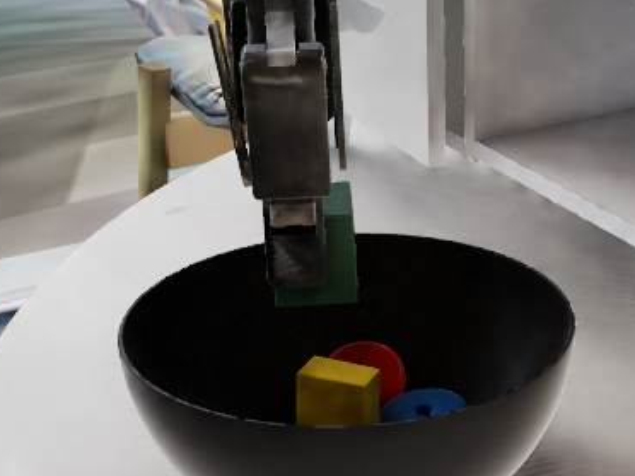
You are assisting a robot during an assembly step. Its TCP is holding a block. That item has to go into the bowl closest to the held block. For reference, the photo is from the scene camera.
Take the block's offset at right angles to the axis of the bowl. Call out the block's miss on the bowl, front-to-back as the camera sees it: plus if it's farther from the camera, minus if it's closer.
+18.9 mm
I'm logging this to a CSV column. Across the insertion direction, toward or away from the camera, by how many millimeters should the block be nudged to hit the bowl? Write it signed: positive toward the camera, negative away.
18.9
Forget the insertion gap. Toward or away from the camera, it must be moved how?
Toward the camera
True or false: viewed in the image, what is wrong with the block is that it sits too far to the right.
False
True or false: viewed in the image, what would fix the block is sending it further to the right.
True
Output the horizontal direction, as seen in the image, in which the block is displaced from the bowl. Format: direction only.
left
